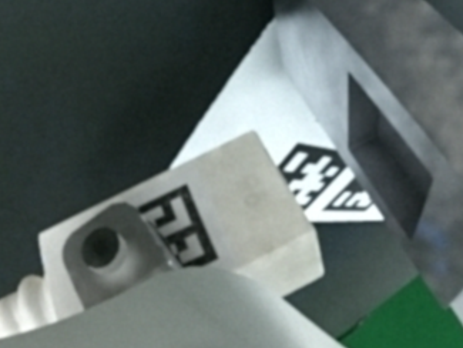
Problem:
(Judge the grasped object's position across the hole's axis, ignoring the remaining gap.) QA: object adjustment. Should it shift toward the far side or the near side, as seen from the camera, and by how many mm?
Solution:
Near side, 9 mm
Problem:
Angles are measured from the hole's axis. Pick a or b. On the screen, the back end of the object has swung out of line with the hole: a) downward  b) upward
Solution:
a
